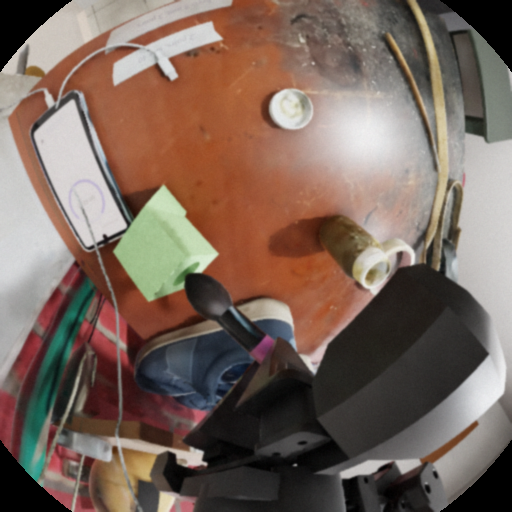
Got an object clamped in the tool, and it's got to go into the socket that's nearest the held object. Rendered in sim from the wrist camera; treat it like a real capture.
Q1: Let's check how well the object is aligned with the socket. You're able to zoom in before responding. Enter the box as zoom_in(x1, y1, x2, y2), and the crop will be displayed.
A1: zoom_in(120, 230, 280, 390)
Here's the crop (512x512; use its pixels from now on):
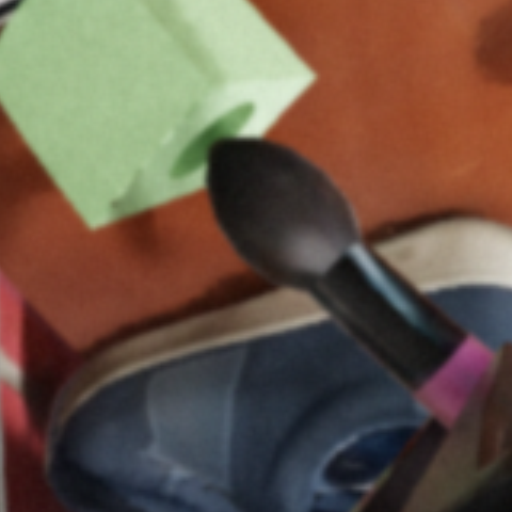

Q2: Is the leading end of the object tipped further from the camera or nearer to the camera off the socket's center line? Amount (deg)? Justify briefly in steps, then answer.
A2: If it were straight, the object would be seen about 76° from end-on
It's seen about 68° from end-on
Its back end leans 76 - 68 = 8° nearer to the camera, so its leading end points further from the camera
Answer: Further, 8 degrees

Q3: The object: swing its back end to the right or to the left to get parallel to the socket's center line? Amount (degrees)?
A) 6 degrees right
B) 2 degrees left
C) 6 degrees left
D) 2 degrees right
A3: B

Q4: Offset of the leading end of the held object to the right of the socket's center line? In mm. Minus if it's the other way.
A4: 0.0

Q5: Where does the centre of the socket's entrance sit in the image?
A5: (212, 141)

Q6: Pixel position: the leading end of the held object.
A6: (216, 146)

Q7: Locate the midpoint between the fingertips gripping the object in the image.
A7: (490, 379)

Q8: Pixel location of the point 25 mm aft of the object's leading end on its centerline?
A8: (290, 222)

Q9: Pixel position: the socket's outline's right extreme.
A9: (255, 104)

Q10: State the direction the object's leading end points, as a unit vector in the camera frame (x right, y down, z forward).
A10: [-0.74, -0.64, 0.21]

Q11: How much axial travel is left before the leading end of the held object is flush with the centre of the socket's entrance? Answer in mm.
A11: 3.9 mm

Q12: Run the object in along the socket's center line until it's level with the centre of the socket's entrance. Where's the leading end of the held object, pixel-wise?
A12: (205, 133)
